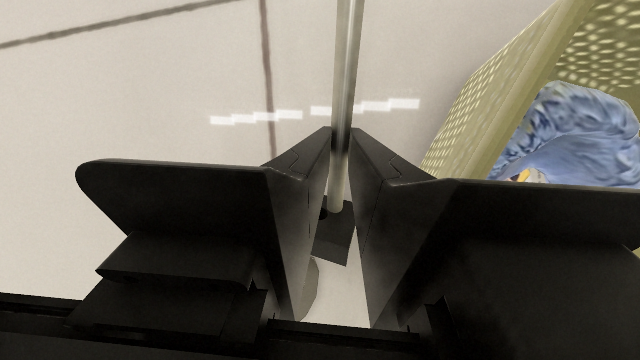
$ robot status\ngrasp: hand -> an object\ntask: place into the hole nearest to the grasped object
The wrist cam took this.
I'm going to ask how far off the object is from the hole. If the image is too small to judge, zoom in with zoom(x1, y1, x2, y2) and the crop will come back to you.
zoom(270, 150, 370, 250)
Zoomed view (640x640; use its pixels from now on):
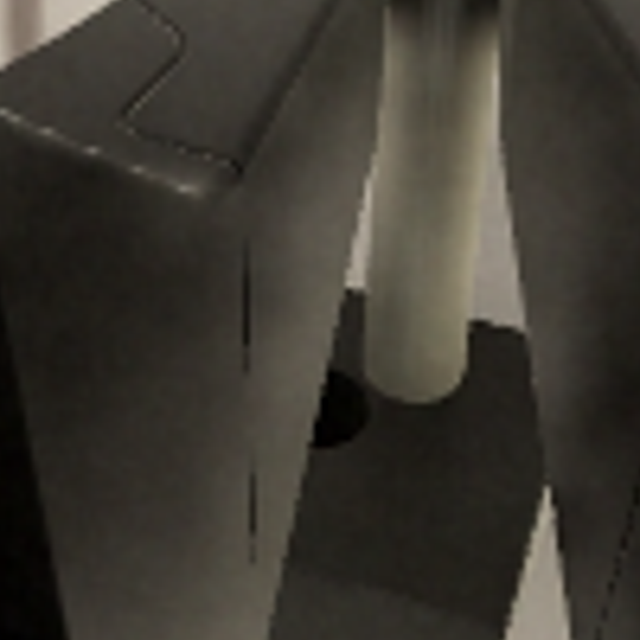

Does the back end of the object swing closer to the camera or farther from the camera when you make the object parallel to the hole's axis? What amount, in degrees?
closer, 6°

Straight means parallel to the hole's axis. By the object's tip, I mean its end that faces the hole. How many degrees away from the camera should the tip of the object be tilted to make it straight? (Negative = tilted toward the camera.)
6°
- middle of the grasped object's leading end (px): (412, 374)
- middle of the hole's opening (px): (315, 406)
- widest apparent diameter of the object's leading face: 100 px
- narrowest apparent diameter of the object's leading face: 65 px
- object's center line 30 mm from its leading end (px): (435, 86)
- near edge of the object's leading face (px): (412, 408)
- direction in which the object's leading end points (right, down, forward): [-0.02, 0.85, 0.53]
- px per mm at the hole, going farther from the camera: 7.9
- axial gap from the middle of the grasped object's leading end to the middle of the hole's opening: 0.0054 m
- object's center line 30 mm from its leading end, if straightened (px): (431, 107)
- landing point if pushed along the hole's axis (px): (409, 413)
